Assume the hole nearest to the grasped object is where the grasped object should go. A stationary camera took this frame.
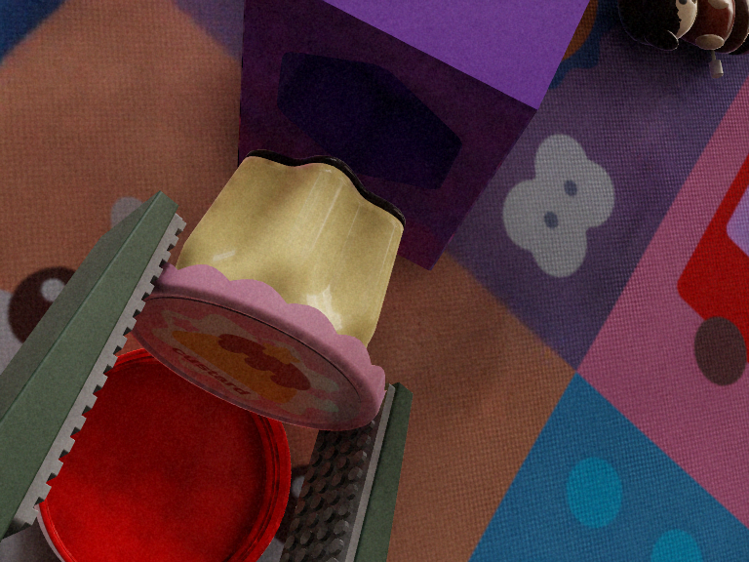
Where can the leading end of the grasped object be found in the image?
(322, 203)
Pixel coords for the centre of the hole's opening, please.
(365, 124)
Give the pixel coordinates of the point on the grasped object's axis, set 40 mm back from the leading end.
(251, 355)
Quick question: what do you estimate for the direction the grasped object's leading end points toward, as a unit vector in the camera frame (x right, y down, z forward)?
[0.34, -0.82, 0.46]
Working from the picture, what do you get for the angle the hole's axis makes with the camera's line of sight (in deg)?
61°
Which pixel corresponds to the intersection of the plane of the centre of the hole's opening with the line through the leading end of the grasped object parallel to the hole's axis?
(366, 124)
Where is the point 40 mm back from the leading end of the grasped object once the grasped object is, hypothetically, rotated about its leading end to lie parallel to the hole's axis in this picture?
(238, 356)
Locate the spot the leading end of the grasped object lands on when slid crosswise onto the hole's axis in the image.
(321, 204)
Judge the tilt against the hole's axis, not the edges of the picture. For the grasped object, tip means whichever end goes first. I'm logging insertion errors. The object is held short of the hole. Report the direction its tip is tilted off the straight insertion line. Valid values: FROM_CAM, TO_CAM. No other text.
FROM_CAM
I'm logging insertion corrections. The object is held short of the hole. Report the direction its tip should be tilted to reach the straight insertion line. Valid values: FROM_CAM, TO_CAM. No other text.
TO_CAM
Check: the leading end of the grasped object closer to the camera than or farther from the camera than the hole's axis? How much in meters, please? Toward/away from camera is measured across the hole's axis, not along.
closer, 0.0007 m
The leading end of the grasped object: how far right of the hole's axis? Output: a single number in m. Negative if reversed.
0.0002
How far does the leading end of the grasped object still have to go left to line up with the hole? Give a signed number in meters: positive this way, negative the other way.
0.0002
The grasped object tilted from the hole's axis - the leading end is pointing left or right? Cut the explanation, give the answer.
left
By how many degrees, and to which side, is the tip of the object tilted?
3° to the left
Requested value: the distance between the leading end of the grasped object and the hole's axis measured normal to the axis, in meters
0.0007 m
